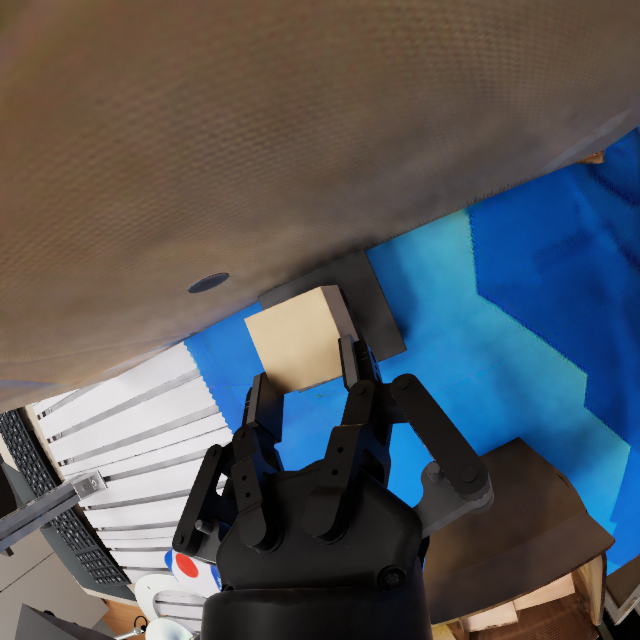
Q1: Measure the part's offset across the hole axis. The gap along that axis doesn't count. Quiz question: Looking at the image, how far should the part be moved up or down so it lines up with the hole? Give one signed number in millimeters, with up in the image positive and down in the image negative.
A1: -3.3 mm
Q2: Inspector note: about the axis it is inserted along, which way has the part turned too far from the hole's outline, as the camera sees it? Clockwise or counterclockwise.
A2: clockwise
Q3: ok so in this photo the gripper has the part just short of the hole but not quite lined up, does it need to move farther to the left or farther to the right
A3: farther to the right
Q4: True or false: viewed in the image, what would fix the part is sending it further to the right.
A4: True
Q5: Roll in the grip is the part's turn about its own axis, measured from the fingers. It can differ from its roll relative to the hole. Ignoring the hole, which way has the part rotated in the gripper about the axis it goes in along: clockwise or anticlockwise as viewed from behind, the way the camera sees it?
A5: clockwise
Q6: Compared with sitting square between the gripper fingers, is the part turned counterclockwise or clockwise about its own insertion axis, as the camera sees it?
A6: Clockwise
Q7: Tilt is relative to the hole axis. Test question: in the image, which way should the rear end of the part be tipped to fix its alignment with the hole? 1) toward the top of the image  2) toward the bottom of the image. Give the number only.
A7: 1
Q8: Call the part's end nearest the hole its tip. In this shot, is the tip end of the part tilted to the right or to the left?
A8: It's tilted to the right.
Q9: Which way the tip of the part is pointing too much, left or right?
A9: It points too much to the right.
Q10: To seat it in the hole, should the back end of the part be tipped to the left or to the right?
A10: right
